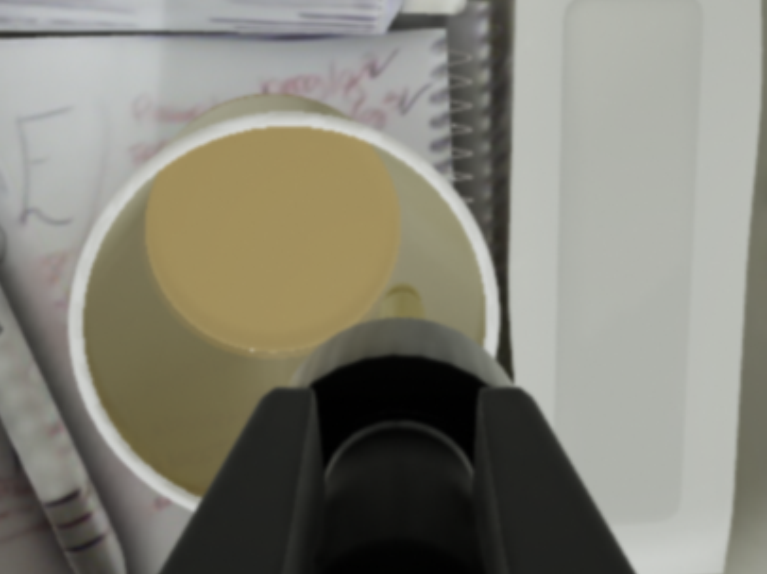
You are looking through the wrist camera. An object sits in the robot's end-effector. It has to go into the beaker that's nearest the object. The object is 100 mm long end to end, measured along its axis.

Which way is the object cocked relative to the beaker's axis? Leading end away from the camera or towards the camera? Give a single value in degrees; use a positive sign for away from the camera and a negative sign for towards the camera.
5
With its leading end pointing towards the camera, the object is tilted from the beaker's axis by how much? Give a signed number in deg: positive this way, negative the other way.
-5
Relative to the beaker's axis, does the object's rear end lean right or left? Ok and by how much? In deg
left, 8°
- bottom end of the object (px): (402, 298)
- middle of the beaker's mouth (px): (289, 329)
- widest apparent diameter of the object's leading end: 36 px
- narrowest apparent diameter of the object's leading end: 35 px
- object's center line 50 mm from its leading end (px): (400, 399)
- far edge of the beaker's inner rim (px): (358, 504)
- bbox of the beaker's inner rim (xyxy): [82, 125, 487, 516]
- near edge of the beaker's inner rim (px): (215, 138)
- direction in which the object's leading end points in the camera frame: [0.03, -0.14, 0.99]
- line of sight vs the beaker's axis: 16°
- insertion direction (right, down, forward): [-0.12, -0.17, 0.98]
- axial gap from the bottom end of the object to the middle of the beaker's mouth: 1 mm
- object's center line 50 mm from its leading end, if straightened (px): (474, 414)
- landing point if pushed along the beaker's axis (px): (401, 297)
